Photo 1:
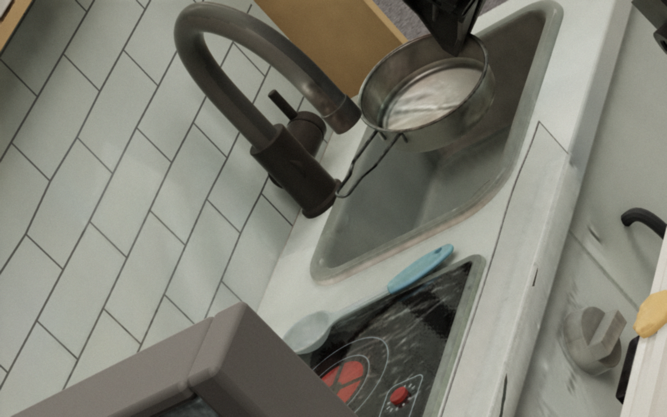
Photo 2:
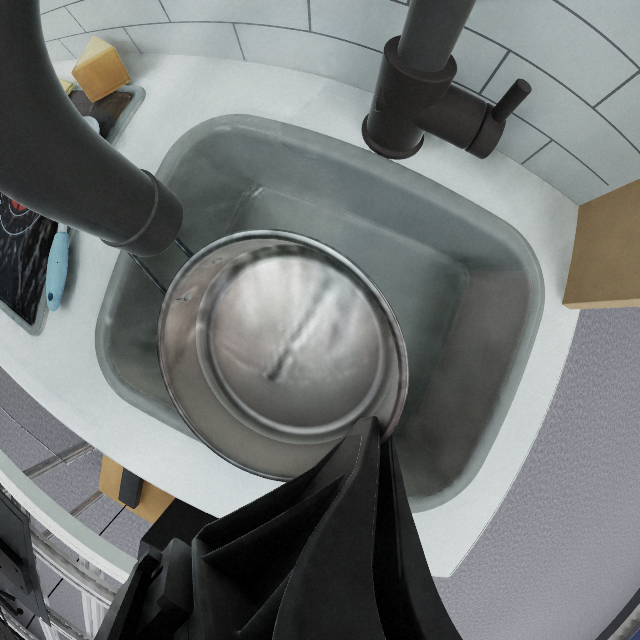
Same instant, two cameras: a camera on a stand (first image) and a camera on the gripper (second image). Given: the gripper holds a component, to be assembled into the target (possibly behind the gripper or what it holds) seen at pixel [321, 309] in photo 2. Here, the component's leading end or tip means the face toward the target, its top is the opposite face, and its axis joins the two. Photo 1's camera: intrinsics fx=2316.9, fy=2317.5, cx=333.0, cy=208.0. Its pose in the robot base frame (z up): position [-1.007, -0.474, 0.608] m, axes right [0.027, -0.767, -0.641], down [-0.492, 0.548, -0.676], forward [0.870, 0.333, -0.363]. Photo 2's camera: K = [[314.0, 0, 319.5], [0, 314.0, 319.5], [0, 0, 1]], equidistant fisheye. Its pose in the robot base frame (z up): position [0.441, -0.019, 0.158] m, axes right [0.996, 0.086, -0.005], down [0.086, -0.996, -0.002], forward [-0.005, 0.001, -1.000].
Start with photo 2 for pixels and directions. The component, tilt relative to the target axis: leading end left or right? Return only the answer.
right

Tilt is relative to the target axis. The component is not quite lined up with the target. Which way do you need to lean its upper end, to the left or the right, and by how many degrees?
To the right, 13°

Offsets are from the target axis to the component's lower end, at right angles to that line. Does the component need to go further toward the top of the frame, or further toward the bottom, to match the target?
Further toward the top

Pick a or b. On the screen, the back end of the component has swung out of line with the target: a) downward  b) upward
a

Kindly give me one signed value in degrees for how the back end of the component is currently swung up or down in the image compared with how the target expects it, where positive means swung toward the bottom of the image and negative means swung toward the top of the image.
+13°
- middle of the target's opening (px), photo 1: (434, 134)
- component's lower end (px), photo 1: (438, 109)
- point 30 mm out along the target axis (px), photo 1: (407, 105)
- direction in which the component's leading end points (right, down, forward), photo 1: [0.43, 0.67, 0.61]
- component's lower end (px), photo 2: (289, 349)
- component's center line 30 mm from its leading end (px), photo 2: (261, 375)
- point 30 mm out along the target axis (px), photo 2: (321, 307)
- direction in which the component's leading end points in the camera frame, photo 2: [0.24, -0.22, 0.95]
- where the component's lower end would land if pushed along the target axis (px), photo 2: (293, 345)
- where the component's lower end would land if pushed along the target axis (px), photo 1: (455, 127)

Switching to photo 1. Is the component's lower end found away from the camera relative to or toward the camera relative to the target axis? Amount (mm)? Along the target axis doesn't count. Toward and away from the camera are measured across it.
toward, 16.9 mm

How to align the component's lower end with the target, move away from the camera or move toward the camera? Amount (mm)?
away, 16.9 mm
